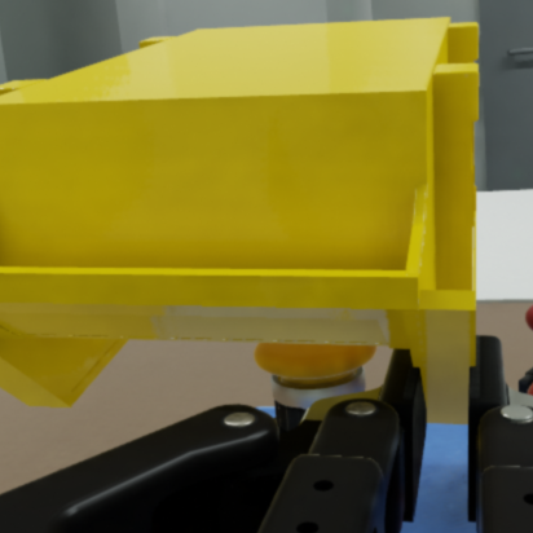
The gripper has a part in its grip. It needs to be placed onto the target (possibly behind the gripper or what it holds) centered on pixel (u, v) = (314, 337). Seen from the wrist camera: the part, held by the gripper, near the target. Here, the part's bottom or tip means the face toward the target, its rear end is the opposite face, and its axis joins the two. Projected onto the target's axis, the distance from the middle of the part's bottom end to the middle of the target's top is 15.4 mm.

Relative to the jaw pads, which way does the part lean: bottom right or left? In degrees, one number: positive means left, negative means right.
0
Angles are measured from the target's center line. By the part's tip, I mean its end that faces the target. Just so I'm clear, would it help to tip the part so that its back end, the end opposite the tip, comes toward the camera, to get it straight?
No
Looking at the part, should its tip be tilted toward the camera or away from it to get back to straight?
toward
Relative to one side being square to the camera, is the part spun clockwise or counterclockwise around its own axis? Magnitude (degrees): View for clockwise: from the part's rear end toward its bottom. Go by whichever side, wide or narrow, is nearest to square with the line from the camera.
14° clockwise
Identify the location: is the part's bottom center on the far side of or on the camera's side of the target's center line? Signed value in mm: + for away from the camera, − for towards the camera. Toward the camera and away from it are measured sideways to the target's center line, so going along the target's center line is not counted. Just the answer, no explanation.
0.2
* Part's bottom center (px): (301, 292)
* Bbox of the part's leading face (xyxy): [26, 217, 476, 428]
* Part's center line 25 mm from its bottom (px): (294, 217)
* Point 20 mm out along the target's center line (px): (308, 277)
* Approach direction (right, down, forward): [0.08, 0.98, 0.19]
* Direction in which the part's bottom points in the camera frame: [0.06, 0.93, 0.36]
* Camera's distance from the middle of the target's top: 25.4 cm
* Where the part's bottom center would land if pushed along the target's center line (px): (305, 338)
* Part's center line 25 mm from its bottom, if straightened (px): (294, 214)
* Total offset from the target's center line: 2.9 mm
